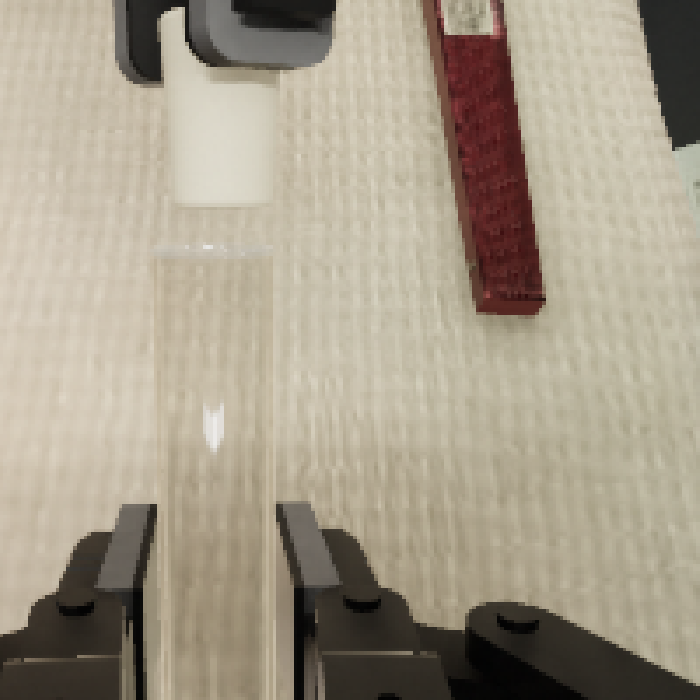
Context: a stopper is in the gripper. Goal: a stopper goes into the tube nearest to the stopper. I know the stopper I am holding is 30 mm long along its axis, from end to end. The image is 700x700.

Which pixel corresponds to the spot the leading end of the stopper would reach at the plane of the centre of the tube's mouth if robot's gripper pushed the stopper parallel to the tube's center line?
(223, 246)
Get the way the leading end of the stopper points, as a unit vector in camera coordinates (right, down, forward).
[0.02, 0.99, 0.16]
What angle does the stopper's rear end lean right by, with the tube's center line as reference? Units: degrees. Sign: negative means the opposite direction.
-0.2
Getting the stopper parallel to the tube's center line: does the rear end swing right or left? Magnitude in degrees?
right, 0.2°
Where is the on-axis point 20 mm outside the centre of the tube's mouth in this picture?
(210, 120)
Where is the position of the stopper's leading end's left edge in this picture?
(172, 208)
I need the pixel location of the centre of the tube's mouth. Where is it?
(212, 246)
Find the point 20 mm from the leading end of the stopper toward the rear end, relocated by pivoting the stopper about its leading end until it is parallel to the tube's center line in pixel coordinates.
(221, 80)
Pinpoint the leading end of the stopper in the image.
(223, 208)
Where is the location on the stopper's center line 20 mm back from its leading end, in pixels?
(221, 80)
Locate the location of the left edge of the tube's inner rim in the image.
(157, 247)
